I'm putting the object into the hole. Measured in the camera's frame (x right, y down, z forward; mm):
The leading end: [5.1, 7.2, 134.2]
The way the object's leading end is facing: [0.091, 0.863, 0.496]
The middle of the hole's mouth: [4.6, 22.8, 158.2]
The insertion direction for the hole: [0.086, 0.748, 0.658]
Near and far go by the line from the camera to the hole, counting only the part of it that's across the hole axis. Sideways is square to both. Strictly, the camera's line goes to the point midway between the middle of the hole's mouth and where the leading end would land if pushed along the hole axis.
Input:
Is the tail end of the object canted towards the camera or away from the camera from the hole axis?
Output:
Away

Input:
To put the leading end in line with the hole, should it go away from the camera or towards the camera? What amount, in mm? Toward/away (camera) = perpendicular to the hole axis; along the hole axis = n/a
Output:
Away, 8 mm

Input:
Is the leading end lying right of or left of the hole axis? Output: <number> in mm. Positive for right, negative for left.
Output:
3
